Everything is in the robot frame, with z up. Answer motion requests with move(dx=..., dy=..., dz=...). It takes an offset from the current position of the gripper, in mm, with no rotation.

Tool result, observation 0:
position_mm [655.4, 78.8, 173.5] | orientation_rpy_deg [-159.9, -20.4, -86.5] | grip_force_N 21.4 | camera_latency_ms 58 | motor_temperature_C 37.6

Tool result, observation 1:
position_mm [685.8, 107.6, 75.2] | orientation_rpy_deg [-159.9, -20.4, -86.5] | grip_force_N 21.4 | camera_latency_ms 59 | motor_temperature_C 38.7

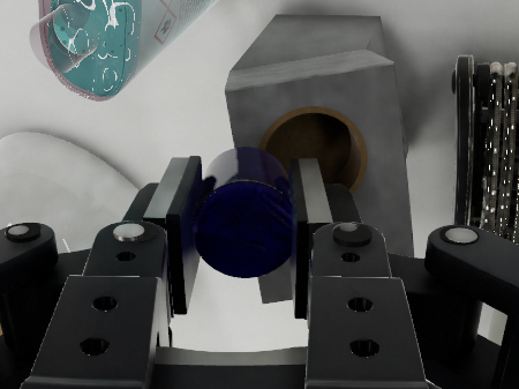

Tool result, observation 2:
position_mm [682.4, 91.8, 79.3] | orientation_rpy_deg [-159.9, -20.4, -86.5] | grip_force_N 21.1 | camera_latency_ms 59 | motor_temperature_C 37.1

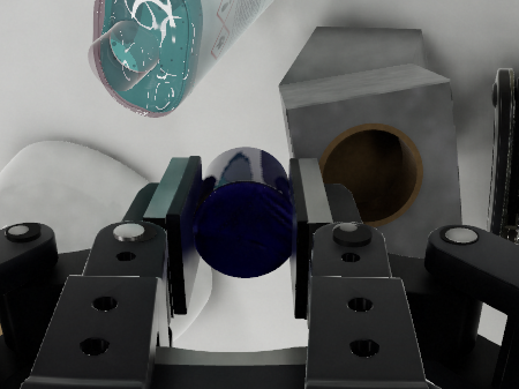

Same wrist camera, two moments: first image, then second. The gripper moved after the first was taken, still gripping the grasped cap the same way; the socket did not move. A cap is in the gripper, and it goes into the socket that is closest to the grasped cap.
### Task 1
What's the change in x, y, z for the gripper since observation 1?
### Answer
[-3.4, -15.8, 4.1]
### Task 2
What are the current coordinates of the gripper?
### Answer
[682.4, 91.8, 79.3]
